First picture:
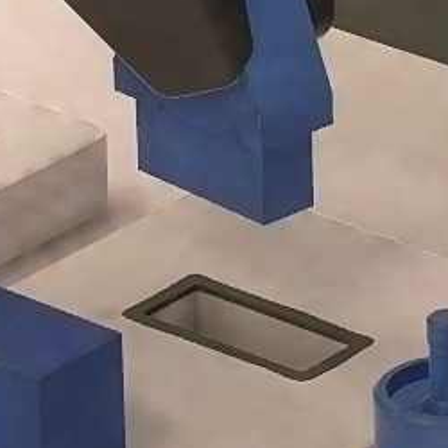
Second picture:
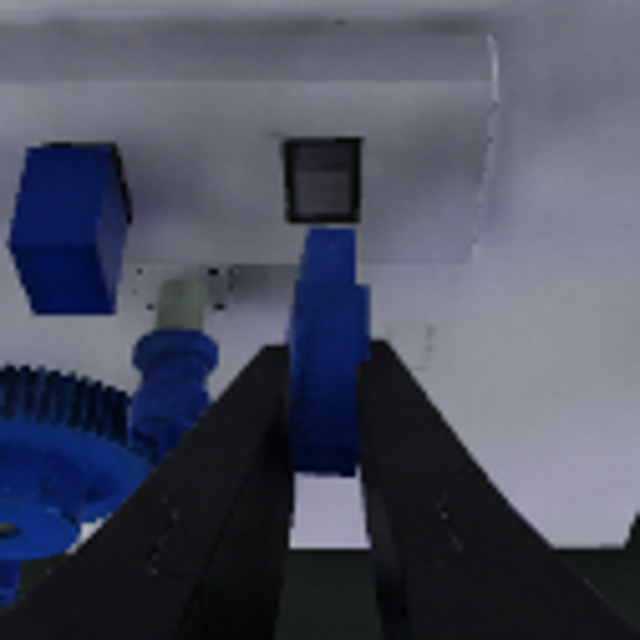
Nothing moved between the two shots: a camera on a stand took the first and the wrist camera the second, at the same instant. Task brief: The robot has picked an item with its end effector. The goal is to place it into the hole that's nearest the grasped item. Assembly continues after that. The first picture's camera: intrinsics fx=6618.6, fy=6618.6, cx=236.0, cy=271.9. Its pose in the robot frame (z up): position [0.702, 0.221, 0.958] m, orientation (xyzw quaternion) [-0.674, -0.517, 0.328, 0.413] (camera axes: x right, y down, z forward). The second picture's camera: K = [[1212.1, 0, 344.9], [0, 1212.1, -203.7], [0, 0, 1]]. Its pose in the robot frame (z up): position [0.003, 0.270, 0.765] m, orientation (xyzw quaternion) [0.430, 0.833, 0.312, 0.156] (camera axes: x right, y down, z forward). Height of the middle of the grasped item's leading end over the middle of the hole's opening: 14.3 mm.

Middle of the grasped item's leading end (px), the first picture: (225, 187)
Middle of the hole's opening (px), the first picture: (248, 327)
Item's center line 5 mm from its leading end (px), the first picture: (224, 141)
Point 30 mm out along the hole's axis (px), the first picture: (244, 49)
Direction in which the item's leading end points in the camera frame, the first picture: [0.02, 0.90, 0.43]
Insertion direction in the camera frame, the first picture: [0.02, 0.90, 0.44]
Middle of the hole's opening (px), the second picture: (323, 183)
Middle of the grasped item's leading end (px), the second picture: (323, 262)
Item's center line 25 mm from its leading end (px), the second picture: (323, 449)
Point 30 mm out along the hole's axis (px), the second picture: (321, 385)
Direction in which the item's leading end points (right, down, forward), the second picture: [-0.01, -0.64, 0.77]
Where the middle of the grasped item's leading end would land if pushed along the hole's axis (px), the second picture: (323, 173)
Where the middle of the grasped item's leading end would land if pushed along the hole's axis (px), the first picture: (227, 318)

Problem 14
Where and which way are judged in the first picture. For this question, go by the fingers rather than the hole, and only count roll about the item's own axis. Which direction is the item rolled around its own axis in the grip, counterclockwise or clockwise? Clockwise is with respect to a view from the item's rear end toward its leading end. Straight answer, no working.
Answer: Clockwise

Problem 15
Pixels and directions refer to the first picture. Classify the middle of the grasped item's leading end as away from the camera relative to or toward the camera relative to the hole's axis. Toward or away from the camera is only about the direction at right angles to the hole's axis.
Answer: Away

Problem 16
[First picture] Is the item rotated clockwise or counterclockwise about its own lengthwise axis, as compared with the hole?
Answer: Clockwise
